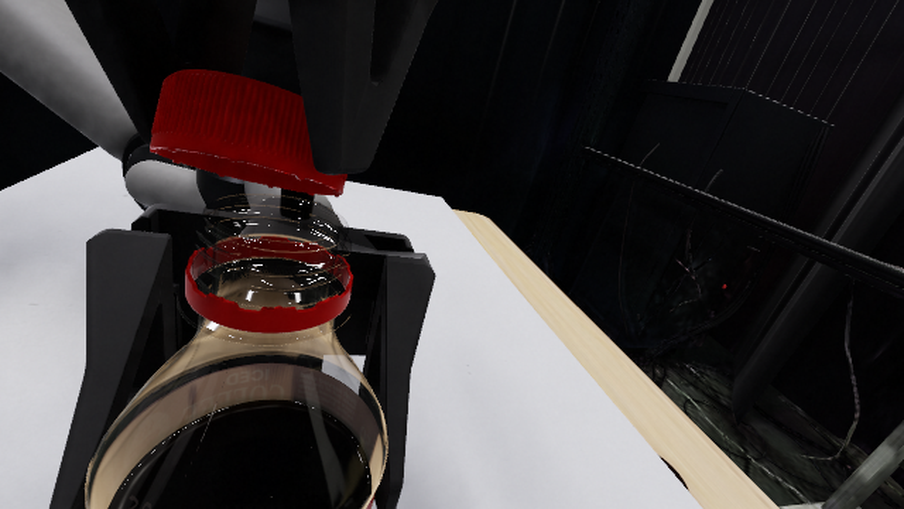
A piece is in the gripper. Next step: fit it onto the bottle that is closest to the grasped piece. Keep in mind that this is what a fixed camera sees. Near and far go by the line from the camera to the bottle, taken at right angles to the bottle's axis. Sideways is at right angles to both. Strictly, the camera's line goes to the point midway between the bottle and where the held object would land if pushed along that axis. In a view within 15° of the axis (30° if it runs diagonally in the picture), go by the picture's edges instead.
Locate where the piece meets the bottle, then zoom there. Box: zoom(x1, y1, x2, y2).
zoom(20, 0, 460, 440)
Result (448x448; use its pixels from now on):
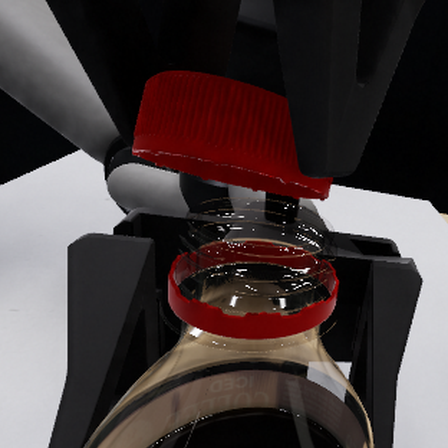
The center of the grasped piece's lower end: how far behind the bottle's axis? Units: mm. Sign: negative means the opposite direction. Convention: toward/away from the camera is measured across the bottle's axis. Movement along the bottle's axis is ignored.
-0.7
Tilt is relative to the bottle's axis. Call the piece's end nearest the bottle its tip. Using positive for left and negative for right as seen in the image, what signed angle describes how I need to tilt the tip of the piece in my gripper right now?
-5.5°
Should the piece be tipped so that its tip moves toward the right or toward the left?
Its tip should move toward the right.
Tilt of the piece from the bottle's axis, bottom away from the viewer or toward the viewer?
toward
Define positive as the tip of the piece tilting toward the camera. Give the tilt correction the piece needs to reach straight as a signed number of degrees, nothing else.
-22.9
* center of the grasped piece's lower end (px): [239, 181]
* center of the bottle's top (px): [266, 220]
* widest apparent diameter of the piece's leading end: 201 px
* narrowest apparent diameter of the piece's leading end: 17 px
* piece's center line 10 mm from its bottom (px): [250, 124]
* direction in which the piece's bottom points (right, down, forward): [-0.18, 0.98, -0.01]
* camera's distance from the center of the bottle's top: 8.1 cm
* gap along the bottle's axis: 6.9 mm
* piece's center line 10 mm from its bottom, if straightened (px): [243, 121]
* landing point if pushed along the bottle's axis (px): [237, 218]
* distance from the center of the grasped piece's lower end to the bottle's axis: 4.8 mm
